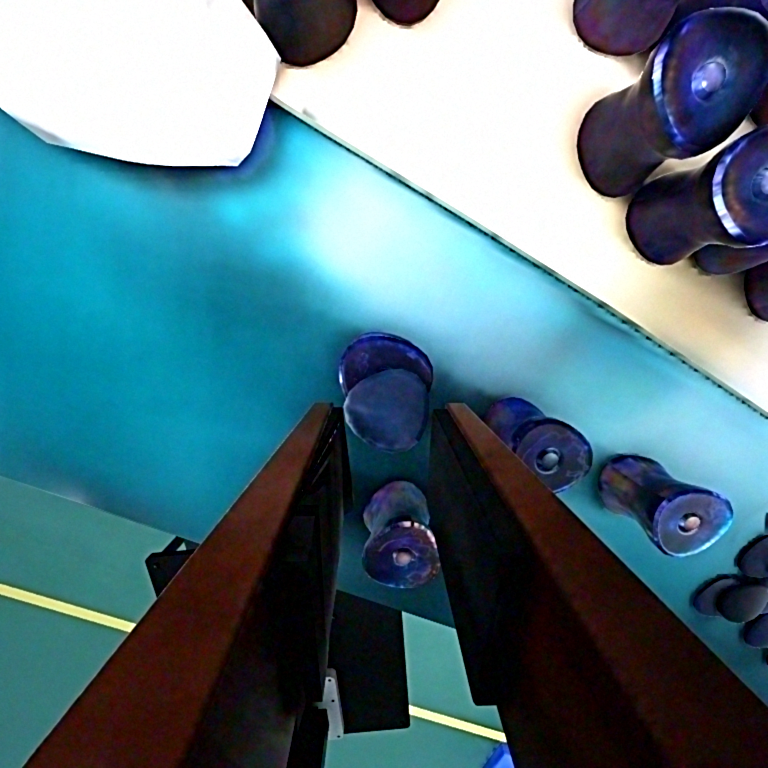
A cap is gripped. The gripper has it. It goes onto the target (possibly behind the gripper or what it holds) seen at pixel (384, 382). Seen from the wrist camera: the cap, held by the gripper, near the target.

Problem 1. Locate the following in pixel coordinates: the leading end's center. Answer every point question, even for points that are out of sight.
[388, 410]
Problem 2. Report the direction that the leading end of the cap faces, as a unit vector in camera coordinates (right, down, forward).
[-0.03, -0.12, 0.99]
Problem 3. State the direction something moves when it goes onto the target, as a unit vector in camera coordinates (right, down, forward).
[-0.03, -0.22, 0.97]
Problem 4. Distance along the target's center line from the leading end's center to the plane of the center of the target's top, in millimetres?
Unclear when looking along the axis: about 0 to 9 mm. A side view would help.
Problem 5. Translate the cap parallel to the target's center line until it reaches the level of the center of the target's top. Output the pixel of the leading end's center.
[388, 405]
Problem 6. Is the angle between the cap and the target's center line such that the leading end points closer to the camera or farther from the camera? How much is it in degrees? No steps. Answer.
6° farther
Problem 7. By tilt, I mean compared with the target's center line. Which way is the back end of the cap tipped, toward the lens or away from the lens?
Toward the lens
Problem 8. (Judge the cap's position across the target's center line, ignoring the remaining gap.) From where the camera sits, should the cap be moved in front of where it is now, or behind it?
in front
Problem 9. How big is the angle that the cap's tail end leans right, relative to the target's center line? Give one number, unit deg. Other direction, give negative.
+1
